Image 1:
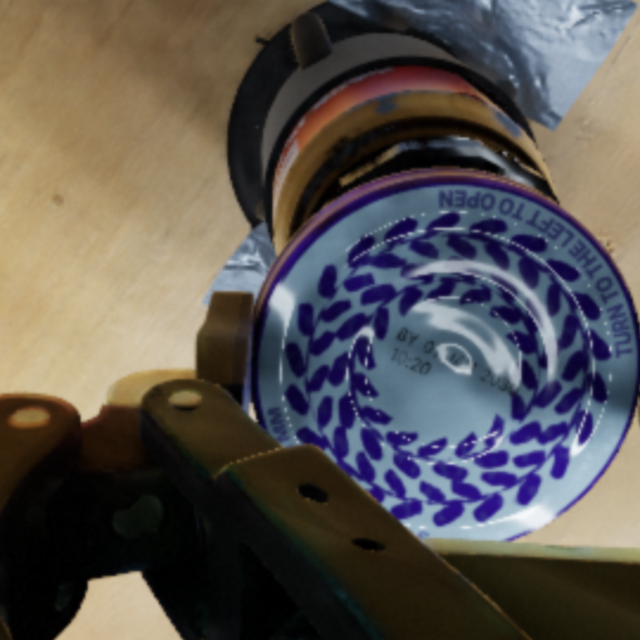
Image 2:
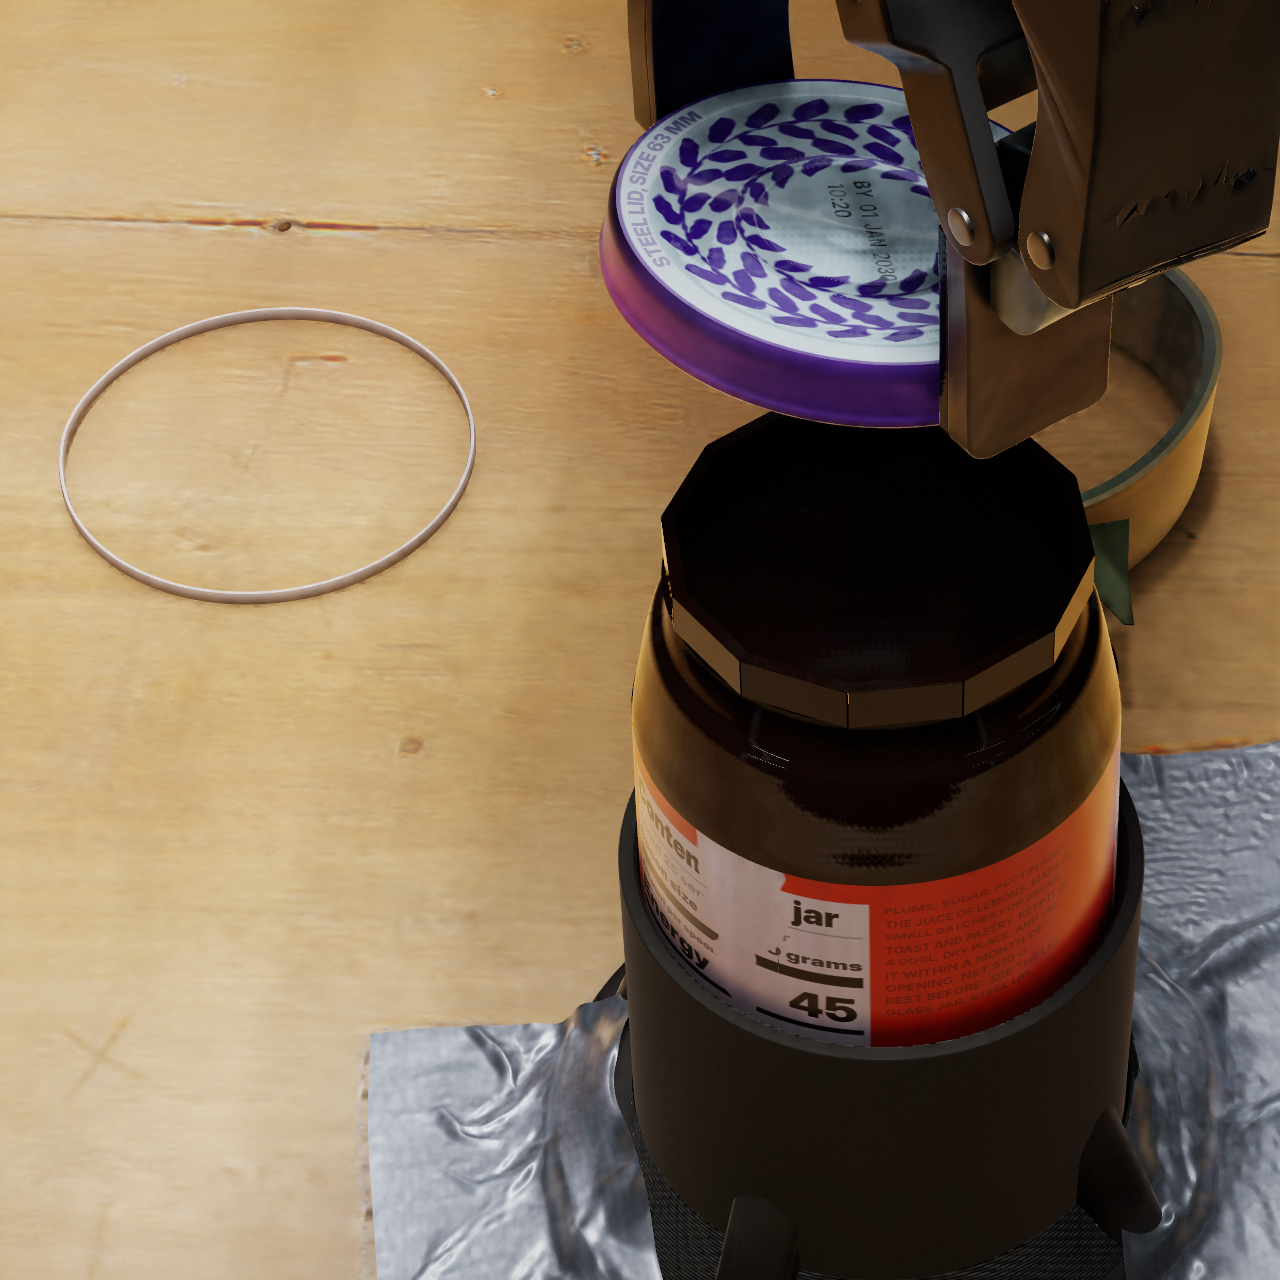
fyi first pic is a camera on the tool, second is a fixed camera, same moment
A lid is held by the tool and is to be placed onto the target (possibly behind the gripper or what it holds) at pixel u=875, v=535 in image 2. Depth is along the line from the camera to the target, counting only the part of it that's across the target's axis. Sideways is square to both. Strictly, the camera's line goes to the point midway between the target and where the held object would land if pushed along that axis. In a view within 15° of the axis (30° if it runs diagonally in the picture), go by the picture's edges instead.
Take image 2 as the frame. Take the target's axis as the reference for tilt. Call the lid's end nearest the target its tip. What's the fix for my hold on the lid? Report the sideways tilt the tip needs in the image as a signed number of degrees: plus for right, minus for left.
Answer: 8°

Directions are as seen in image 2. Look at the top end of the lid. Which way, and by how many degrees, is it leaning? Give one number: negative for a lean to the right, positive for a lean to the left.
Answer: -8°

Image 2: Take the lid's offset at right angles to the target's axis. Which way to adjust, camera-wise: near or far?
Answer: Near.

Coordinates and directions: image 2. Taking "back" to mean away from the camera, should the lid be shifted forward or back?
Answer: forward

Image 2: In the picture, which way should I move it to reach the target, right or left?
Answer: right

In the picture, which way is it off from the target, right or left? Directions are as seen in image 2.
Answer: left

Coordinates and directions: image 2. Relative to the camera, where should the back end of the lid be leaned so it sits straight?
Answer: Toward the camera

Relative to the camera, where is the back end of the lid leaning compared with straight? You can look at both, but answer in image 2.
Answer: Away from the camera
